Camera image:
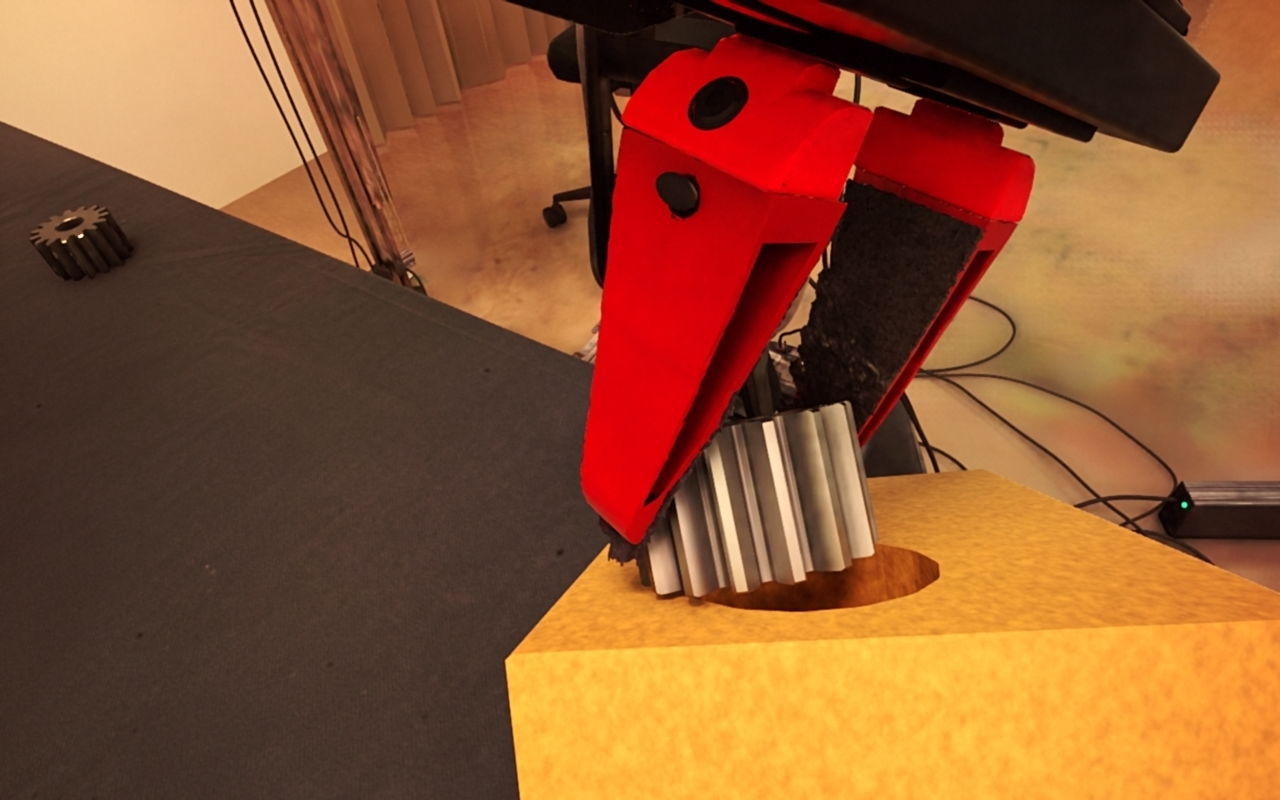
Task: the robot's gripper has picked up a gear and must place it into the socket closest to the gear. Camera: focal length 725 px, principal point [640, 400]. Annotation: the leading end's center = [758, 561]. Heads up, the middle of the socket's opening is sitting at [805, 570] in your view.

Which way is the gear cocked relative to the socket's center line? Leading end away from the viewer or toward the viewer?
Toward

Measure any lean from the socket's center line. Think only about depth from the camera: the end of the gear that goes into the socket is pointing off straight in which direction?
Toward the camera

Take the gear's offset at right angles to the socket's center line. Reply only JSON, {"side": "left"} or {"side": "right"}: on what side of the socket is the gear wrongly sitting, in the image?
{"side": "left"}

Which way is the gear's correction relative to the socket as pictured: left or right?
Right

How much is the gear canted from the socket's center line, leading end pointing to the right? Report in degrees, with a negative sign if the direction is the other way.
6

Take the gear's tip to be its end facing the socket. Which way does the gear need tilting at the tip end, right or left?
Left

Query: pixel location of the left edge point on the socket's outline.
[680, 578]

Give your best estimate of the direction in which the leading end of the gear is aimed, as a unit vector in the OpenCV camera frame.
[0.20, 0.98, -0.04]

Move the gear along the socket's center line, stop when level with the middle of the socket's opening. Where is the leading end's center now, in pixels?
[759, 574]
